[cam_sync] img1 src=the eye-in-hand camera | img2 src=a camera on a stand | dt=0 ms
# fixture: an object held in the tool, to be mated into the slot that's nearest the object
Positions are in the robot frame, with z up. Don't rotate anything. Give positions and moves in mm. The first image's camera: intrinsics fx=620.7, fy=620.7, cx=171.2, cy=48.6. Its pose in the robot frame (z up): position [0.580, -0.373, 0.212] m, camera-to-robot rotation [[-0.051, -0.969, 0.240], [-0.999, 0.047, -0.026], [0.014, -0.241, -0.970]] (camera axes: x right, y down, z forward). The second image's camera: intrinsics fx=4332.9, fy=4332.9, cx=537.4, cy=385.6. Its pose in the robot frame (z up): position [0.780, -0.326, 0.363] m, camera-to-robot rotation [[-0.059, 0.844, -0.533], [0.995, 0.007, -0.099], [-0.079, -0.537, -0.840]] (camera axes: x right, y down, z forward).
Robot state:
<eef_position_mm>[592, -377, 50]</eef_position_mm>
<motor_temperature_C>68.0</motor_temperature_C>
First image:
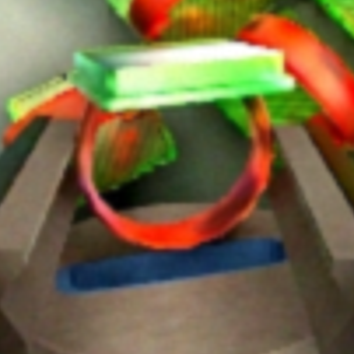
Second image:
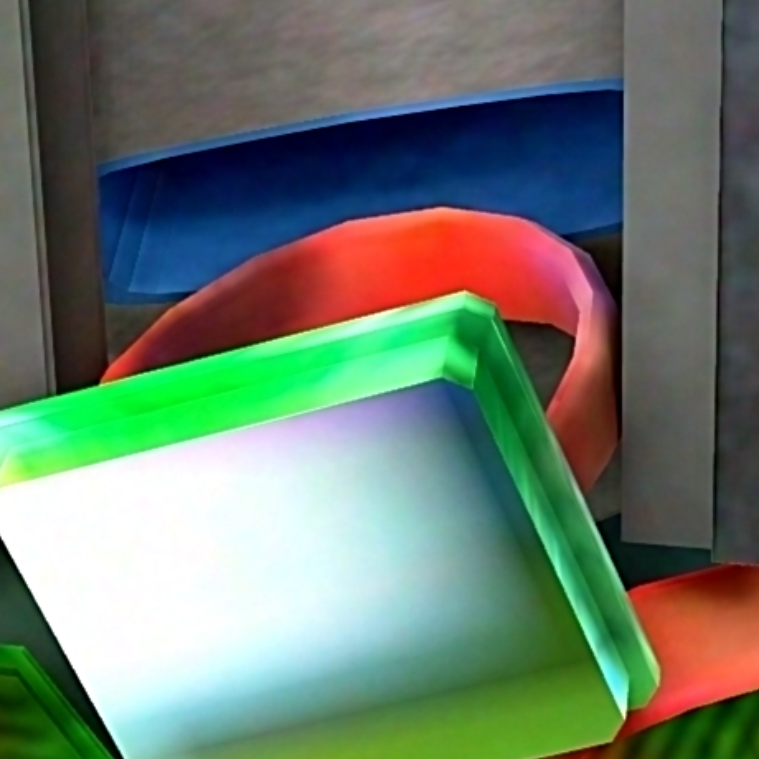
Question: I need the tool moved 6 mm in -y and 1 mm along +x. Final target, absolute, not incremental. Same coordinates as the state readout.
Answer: [593, -383, 50]
